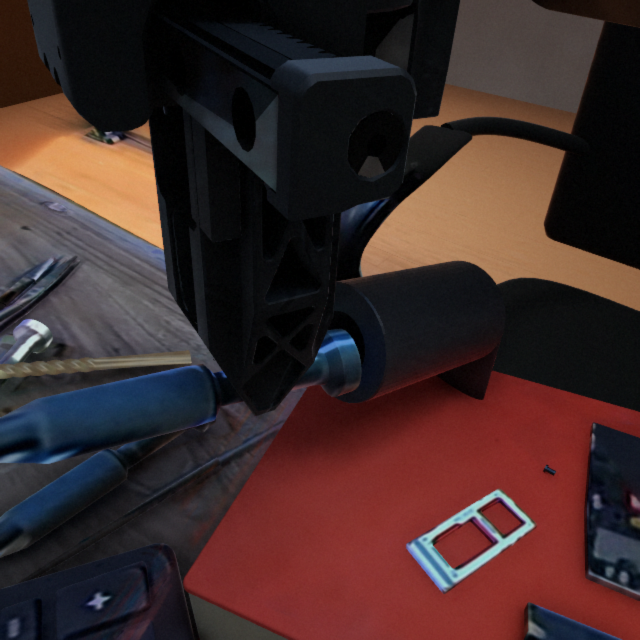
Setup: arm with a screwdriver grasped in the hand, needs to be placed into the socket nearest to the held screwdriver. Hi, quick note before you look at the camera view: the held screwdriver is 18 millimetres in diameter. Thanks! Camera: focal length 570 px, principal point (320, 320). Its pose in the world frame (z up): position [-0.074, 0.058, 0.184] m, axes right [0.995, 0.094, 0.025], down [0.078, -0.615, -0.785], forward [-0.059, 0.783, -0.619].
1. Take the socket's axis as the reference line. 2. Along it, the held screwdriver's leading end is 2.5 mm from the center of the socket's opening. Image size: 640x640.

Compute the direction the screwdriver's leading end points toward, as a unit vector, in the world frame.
[0.84, 0.52, -0.11]
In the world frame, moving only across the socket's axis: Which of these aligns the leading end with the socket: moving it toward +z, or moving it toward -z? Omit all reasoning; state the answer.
+z
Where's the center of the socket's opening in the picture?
(340, 343)
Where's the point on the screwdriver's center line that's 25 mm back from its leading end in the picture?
(258, 379)
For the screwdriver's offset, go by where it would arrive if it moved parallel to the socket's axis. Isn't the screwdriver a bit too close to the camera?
Yes
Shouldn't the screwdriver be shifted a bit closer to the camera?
No
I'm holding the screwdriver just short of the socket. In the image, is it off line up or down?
down
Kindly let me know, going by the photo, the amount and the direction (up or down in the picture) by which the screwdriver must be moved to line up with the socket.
Up, 4.5 mm
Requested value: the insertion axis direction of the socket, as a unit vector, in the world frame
[0.70, 0.68, -0.24]
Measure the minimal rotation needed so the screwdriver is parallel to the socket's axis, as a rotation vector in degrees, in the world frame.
[-3, 7, 12]
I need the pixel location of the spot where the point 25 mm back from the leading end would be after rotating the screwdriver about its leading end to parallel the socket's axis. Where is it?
(270, 382)
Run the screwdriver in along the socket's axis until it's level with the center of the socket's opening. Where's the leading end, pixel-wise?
(351, 357)
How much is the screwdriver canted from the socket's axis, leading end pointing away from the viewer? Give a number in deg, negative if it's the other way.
-14
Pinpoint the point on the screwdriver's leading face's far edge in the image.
(331, 363)
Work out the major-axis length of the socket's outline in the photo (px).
67
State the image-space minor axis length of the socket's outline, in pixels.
44
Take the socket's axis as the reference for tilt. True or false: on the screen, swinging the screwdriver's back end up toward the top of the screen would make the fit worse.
True
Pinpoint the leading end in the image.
(344, 359)
